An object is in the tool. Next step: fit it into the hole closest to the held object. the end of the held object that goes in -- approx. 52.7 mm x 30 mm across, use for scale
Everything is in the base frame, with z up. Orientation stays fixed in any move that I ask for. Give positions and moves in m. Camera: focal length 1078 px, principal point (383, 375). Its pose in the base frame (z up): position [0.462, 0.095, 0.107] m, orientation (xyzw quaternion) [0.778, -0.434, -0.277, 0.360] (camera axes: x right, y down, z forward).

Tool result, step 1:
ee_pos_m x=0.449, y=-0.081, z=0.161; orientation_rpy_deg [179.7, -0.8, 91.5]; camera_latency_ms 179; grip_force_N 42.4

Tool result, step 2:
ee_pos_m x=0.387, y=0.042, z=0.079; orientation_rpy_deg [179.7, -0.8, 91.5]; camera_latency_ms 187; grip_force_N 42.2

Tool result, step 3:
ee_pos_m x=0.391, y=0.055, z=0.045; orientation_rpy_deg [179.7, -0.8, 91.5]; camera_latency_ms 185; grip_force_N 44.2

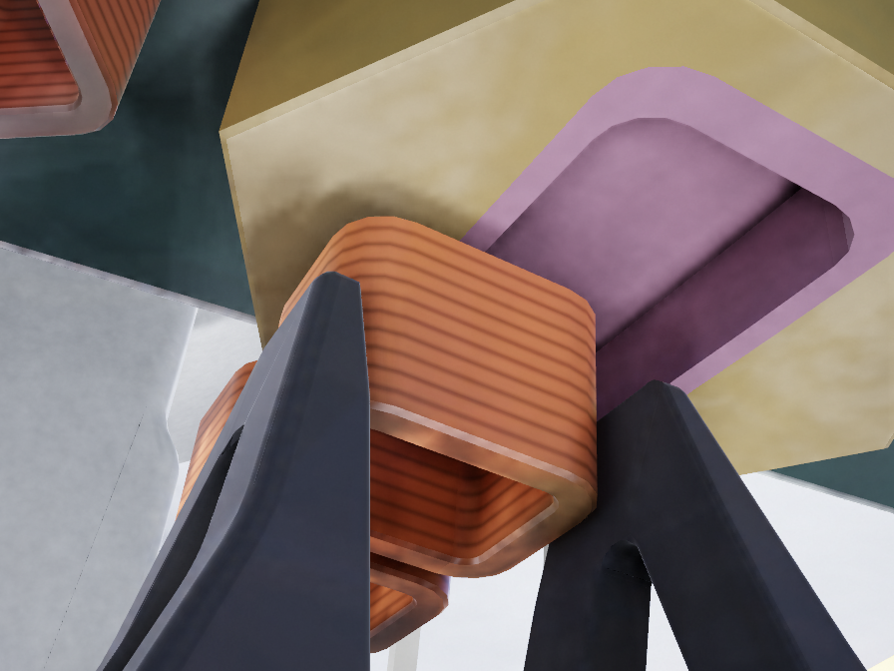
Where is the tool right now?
x=0.391, y=0.055, z=0.045
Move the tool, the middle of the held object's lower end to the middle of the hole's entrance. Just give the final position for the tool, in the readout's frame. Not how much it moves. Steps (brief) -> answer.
Now at x=0.391, y=0.055, z=0.045
Move by x=0.017, y=-0.018, z=-0.008
x: 0.391 + 0.017 = 0.408
y: 0.055 - 0.018 = 0.037
z: 0.045 - 0.008 = 0.037
=> x=0.408, y=0.037, z=0.037
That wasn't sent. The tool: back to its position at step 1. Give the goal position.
x=0.449, y=-0.081, z=0.161
